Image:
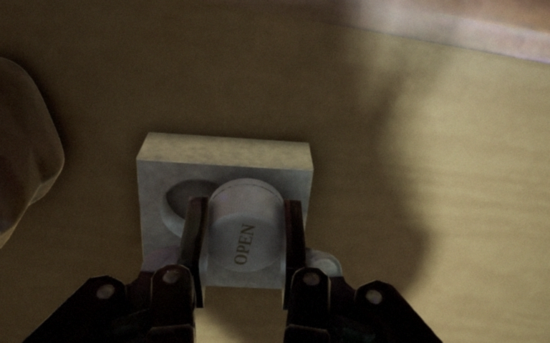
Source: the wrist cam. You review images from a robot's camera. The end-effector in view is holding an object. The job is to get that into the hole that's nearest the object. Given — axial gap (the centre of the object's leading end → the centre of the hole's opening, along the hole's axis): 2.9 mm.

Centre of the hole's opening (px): (198, 211)
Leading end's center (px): (246, 209)
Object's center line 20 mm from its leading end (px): (244, 242)
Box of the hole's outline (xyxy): [160, 179, 237, 241]
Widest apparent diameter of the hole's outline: 77 px
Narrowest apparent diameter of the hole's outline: 62 px
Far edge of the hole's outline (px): (195, 241)
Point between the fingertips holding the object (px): (245, 216)
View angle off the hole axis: 36 degrees
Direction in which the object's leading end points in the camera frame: [-0.01, -0.56, 0.83]
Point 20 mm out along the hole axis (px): (192, 241)
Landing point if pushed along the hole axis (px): (246, 205)
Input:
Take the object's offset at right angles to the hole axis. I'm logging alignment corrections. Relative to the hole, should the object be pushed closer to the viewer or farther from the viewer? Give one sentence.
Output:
It should be pushed farther from the viewer.
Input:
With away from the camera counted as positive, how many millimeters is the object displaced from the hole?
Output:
-5.9 mm
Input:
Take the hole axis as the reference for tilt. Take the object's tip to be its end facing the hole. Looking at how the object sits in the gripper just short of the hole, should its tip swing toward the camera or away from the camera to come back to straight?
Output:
Its tip should swing 4° away from the camera.
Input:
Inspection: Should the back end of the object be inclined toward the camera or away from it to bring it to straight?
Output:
The back end should be inclined 4° toward the camera.
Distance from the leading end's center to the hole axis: 20.2 mm
